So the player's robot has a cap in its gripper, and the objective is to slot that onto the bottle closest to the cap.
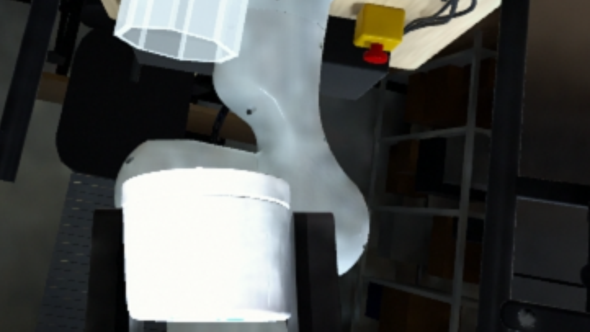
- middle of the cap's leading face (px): (206, 186)
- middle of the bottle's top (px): (176, 45)
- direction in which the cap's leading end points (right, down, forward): [0.00, -0.91, 0.41]
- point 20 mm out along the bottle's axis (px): (156, 144)
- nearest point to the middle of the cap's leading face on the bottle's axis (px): (149, 176)
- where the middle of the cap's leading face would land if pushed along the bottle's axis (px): (230, 52)
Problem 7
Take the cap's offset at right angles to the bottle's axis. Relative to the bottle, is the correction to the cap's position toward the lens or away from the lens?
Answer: Away from the lens
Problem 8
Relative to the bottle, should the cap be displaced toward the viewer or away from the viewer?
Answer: Away from the viewer
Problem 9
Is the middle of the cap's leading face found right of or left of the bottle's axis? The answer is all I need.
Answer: right
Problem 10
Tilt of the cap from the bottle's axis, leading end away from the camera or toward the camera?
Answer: away
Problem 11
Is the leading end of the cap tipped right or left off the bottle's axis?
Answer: left
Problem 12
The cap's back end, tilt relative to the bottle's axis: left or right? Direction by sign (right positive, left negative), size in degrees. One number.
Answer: 9
